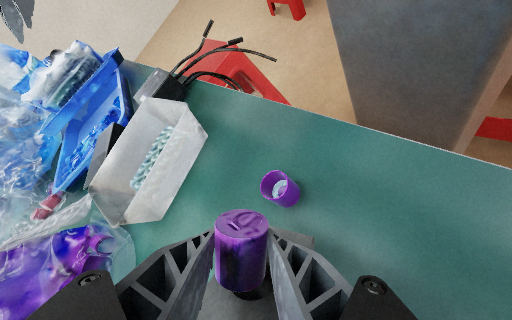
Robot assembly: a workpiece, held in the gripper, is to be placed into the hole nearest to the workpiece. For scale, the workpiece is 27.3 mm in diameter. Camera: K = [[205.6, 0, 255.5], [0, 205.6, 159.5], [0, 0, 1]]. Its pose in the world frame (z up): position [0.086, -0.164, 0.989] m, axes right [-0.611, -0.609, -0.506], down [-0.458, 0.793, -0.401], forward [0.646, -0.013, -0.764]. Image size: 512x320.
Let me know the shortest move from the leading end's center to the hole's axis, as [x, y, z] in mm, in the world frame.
[-3.4, -4.8, -3.0]
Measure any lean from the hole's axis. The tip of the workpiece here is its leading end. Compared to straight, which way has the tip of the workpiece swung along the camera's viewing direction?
Toward the camera
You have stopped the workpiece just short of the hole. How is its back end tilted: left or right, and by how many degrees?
Right, 13°
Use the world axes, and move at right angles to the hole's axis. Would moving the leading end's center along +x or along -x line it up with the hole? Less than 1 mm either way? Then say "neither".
-x
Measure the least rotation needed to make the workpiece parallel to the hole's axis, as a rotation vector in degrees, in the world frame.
[-14, -3, 2]
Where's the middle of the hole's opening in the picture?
(253, 273)
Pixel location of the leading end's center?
(240, 270)
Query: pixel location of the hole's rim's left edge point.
(227, 281)
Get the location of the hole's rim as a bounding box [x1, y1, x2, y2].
[227, 251, 279, 300]
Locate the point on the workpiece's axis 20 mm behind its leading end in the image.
(241, 239)
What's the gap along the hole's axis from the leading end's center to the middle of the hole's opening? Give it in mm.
3.9 mm
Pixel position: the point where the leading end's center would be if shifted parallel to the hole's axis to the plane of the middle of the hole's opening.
(241, 275)
